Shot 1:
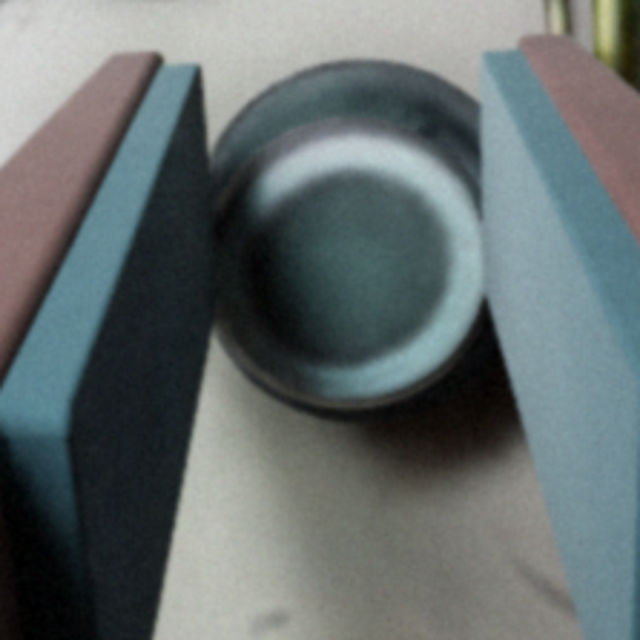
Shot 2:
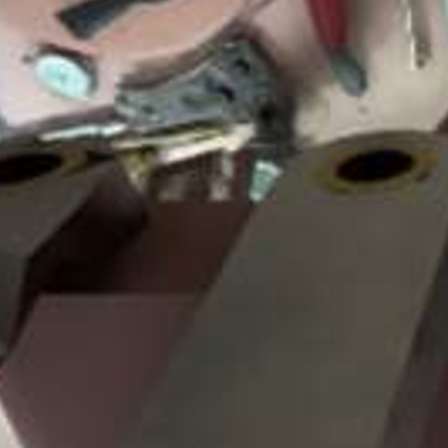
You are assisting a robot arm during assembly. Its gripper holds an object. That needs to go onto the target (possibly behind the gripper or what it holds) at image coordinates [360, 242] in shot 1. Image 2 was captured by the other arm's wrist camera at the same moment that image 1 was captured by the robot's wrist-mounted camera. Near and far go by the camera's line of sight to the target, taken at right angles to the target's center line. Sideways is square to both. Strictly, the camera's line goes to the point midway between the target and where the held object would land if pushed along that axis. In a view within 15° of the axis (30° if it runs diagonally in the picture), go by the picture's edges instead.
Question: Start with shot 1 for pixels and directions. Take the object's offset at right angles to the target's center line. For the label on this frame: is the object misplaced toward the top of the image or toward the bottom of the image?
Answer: Bottom

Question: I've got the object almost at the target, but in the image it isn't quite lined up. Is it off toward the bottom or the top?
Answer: bottom

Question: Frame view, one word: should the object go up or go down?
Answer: up
